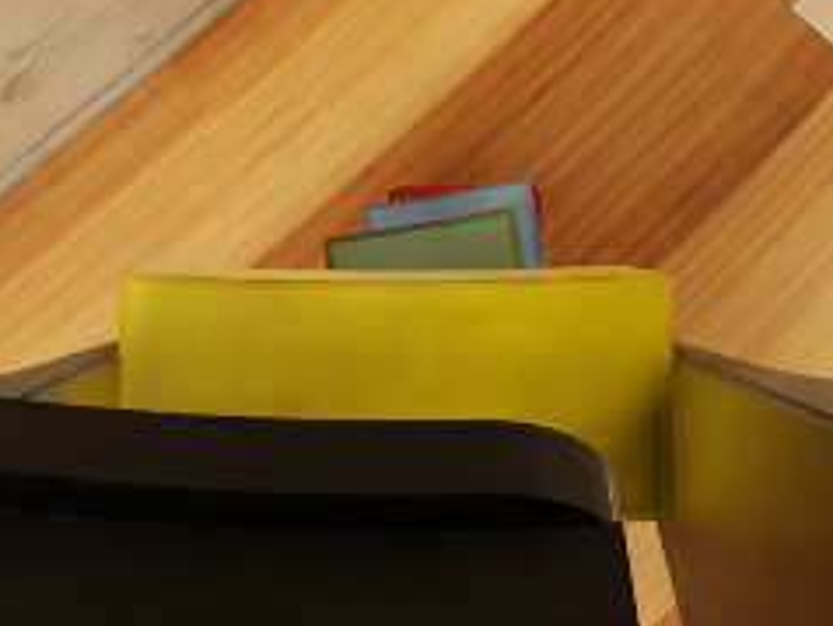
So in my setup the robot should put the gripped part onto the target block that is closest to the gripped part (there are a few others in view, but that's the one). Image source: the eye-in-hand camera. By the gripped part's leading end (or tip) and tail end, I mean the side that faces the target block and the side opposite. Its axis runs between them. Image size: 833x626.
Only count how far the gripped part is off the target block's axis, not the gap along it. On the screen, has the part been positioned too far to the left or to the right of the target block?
It has been positioned too far to the left.

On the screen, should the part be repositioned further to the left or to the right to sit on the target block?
It should be repositioned further to the right.

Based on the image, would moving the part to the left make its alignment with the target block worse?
Yes

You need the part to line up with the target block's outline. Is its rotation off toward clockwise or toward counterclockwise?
It's off toward clockwise.

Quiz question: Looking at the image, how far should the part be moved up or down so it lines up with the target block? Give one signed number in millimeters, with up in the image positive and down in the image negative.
+6.8 mm

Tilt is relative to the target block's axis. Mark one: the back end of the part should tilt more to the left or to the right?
left

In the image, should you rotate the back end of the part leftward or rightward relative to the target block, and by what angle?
Leftward, 5°

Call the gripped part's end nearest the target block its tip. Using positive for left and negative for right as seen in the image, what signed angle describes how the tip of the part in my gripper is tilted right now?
5°
